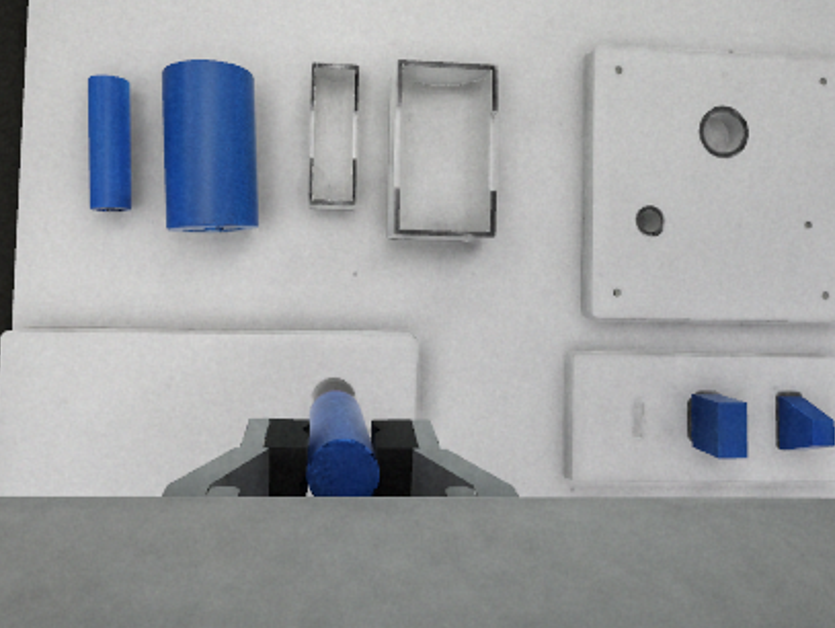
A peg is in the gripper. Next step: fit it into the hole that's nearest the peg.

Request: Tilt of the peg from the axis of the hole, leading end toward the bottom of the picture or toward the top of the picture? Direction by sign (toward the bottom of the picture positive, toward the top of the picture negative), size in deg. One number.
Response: -1

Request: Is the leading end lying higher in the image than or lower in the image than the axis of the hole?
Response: Higher

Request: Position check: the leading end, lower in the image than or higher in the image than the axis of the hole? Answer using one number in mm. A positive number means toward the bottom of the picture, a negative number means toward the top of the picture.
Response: -4.0

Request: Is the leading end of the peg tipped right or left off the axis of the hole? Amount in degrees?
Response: 0°

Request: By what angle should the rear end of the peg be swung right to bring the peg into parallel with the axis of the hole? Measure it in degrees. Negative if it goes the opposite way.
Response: 0
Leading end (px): (335, 416)
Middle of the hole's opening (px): (333, 400)
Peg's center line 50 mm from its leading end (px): (342, 474)
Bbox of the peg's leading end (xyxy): [308, 389, 361, 442]
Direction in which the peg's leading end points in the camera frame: [-0.09, 0.03, 1.00]
